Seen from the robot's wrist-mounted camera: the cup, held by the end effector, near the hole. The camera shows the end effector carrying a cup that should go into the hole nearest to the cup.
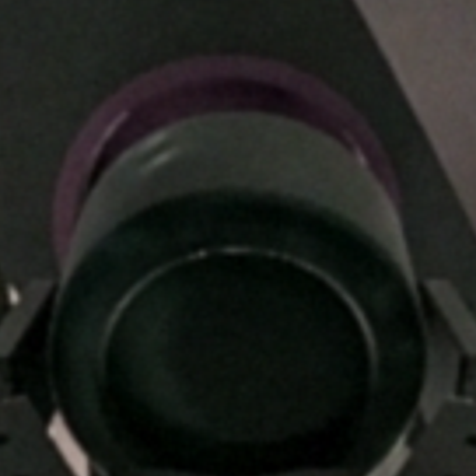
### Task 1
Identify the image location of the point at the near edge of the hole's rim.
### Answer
(235, 77)
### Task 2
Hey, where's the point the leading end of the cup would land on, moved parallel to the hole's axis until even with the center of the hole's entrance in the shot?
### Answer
(239, 249)
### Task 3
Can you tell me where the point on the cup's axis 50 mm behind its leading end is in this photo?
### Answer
(237, 384)
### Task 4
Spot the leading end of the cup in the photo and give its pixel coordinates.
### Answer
(238, 279)
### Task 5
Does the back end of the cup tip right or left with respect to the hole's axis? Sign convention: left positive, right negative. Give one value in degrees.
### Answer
-0.5
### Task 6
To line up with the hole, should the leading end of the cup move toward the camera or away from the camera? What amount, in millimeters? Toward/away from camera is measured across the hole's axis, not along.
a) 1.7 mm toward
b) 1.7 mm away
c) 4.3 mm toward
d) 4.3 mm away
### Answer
c
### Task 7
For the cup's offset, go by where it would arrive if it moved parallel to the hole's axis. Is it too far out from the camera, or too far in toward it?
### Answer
Too far out from the camera, 4.3 mm.
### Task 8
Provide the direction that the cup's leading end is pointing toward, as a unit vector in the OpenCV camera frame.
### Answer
[0.01, -0.14, 0.99]
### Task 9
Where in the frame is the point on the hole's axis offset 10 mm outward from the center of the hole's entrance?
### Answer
(225, 244)
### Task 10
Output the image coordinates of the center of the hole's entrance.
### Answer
(226, 232)
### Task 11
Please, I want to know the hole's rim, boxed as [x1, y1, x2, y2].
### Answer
[74, 77, 380, 371]
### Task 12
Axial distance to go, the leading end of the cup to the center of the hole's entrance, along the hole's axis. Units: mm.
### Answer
Hard to tell at this size: probably 17 to 37 mm. A closer look would help.
